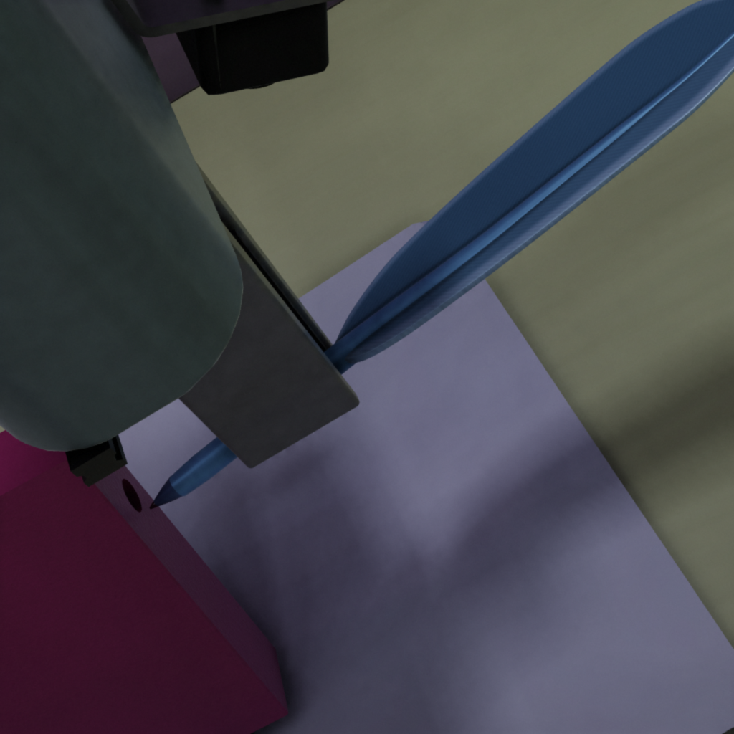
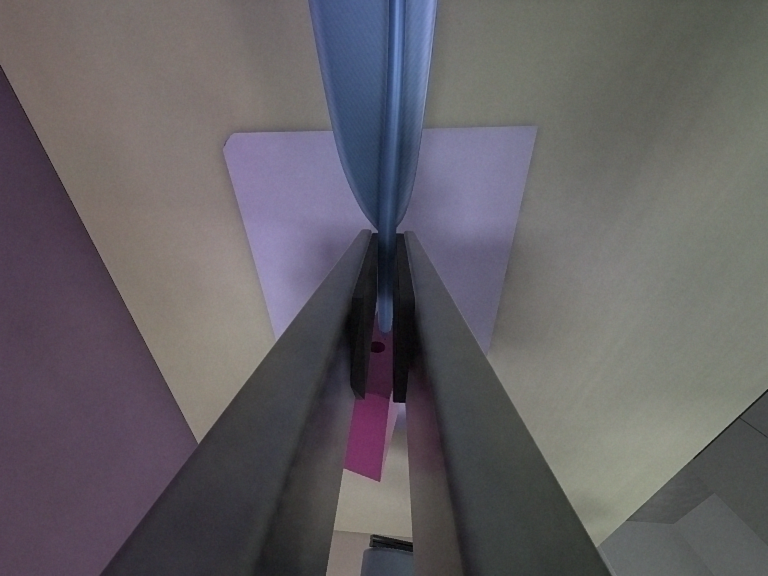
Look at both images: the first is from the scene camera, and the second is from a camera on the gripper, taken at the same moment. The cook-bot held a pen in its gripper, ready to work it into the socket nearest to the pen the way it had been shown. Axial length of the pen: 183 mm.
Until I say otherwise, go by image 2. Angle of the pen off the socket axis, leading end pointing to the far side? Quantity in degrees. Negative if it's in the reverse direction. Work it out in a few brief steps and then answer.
If it were straight, the pen would be seen about 51° from end-on
It's seen about 40° from end-on
Its back end leans 51 - 40 = 11° to the near side, so its leading end points to the far side
Answer: +11
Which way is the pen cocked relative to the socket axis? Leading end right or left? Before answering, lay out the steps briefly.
Leading end at (384, 340)
50 mm back along its center line: (384, 254)
If it were straight, that would be at (393, 244)
The difference has a component of 7.7 px left
At about 2.51 px/mm, that's 7.7 / 2.51 = 3.1 mm
Its back end leans asin(3.1 / 50) = 4° that way, so its leading end points right
Answer: right
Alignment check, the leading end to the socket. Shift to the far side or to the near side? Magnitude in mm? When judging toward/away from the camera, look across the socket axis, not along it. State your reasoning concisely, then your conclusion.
Image 2: leading end at (384, 340), socket at (376, 346)
Image 1: leading end at (150, 508), socket at (131, 495)
Let g be the gap along the axis, d the offset away from image 2's camera, and s the offset to the right in image 2
s ≈ 3.9 mm
In image 2 it looks 3.7 mm out along the axis: 0.76 g + 0.65 d - 0.01 s = 3.7
In image 1 it looks 4.8 mm across the axis (down is positive): 0.65 d + 0.76 s = 4.8
Solving: g = 2.5 mm, d = 2.8 mm
Answer: 2.8 mm to the near side
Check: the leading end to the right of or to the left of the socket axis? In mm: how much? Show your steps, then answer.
Leading end at (384, 340), socket at (376, 346)
Gap along the axis ≈ 2.6 mm
Pushed straight in, it lands at (384, 343)
Its miss has a component of 7.6 px right
Scale that way ≈ 1.96 px/mm
Offset = 7.6 / 1.96 = 3.9 mm
Answer: 3.9 mm right
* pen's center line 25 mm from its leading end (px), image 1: (227, 445)
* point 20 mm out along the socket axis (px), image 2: (378, 313)
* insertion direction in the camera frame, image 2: [-0.07, 0.89, 0.44]
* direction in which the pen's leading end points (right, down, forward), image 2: [0.00, 0.79, 0.61]
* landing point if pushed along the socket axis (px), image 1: (140, 513)
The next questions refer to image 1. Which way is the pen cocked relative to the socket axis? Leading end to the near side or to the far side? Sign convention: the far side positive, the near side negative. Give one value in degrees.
+7
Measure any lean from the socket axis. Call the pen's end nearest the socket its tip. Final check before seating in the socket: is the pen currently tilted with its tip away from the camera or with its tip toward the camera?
It is tilted with its tip 7° away from the camera.
